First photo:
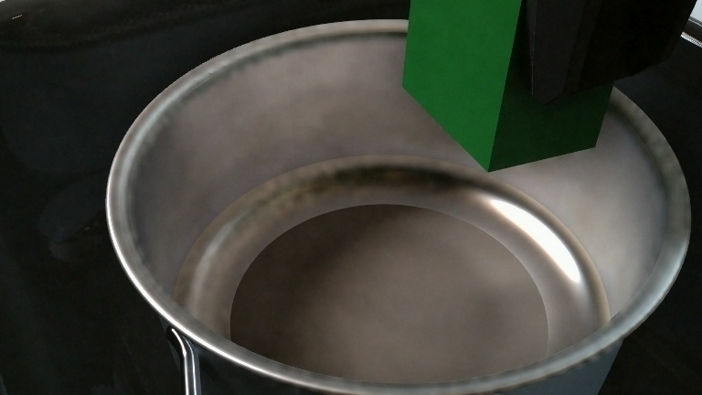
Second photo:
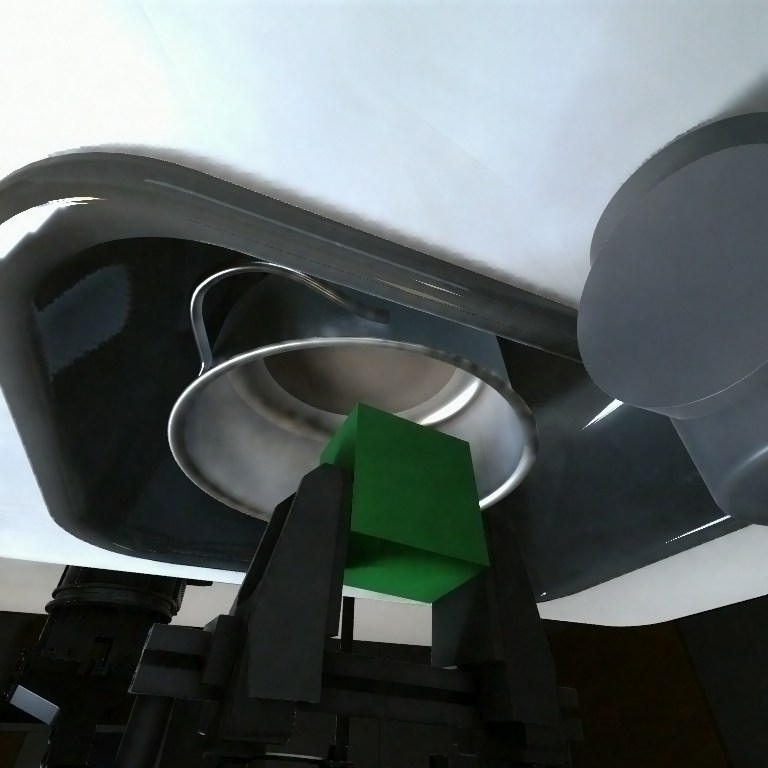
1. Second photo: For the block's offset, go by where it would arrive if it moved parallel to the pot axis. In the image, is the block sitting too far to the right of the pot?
Yes
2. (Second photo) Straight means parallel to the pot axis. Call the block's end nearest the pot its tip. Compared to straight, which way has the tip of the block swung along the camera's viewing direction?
Away from the camera
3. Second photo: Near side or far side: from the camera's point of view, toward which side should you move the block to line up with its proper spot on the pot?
Far side
